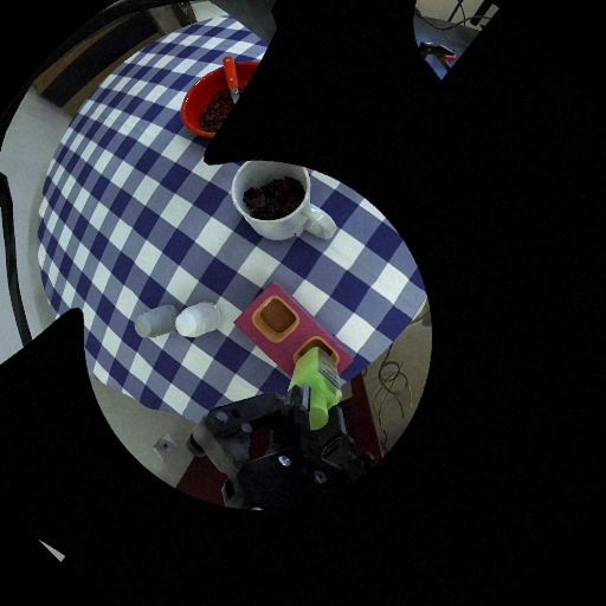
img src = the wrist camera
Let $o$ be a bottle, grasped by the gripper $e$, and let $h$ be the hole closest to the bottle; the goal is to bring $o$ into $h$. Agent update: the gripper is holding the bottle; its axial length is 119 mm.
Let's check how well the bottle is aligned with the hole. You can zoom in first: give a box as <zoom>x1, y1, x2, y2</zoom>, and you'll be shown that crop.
<zoom>240, 310, 390, 460</zoom>
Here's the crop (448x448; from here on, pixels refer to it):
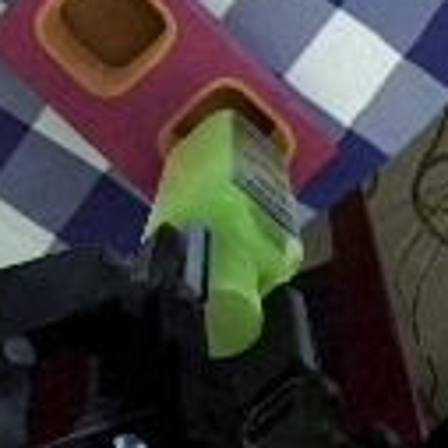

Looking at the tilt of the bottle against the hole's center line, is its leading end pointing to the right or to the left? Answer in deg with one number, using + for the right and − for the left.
4

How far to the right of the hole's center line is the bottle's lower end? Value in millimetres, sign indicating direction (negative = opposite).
-1.5

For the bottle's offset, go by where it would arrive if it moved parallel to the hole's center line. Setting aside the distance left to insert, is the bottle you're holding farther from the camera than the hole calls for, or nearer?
Farther

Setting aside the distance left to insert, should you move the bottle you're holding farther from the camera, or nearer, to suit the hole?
Nearer

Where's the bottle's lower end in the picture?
(226, 165)

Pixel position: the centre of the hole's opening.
(227, 144)

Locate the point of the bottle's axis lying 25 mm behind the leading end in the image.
(225, 189)

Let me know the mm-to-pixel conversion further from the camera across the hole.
2.4

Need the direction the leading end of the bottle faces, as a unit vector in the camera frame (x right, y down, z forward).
[0.06, -0.11, 0.99]

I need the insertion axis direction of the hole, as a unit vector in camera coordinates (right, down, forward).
[0.00, -0.09, 1.00]

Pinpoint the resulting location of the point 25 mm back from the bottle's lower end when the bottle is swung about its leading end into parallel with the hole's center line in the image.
(229, 188)

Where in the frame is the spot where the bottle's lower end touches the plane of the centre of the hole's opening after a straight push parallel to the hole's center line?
(225, 162)
